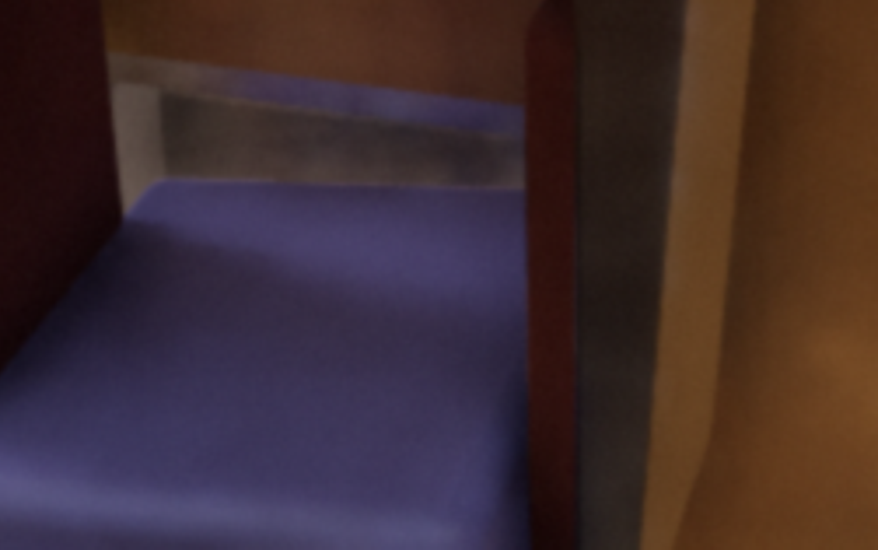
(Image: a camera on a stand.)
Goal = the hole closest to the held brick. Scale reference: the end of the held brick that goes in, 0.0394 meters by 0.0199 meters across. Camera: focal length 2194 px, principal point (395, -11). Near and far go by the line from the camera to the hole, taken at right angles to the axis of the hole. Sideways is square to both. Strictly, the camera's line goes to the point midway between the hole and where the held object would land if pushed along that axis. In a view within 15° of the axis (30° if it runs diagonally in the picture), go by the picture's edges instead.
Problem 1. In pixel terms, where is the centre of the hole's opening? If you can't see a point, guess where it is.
(360, 254)
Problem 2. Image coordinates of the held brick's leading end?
(402, 285)
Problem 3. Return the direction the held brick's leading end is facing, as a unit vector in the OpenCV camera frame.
[0.33, -0.43, 0.84]
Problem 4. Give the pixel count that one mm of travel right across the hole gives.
12.7
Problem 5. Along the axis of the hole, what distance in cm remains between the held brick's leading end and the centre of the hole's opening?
0.4 cm
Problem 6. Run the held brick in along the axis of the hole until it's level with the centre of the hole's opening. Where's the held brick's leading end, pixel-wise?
(421, 255)
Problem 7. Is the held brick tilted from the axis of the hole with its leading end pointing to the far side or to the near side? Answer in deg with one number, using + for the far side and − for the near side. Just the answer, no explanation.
-1.8
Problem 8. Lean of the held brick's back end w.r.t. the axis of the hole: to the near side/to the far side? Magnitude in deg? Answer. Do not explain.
Far side, 1.8°
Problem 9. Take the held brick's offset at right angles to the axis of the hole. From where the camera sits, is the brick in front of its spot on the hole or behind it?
in front
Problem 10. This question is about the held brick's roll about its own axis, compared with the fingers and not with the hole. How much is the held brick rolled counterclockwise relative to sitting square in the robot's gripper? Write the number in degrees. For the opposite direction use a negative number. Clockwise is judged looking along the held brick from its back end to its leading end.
7.6
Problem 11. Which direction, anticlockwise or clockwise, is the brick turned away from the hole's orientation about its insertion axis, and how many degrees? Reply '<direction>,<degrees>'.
anticlockwise,7.4
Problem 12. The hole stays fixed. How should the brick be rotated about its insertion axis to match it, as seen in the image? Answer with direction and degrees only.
clockwise 7.4 degrees
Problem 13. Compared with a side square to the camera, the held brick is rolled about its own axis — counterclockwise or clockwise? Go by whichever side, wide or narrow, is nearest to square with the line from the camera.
Counterclockwise
